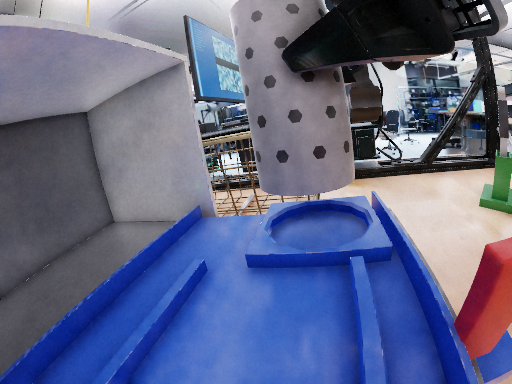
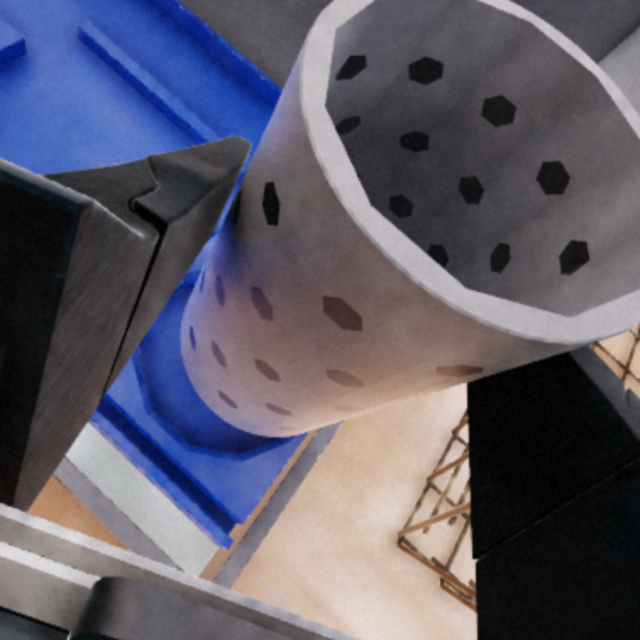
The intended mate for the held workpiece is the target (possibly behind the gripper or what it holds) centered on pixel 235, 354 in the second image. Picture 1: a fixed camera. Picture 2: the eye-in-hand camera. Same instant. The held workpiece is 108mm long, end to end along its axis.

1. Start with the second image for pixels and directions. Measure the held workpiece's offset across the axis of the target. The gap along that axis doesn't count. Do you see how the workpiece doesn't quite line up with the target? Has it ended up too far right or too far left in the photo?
It's ended up too far right.
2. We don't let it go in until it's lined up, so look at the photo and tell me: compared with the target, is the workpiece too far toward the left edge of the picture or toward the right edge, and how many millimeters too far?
Toward the right edge, 7.1 mm
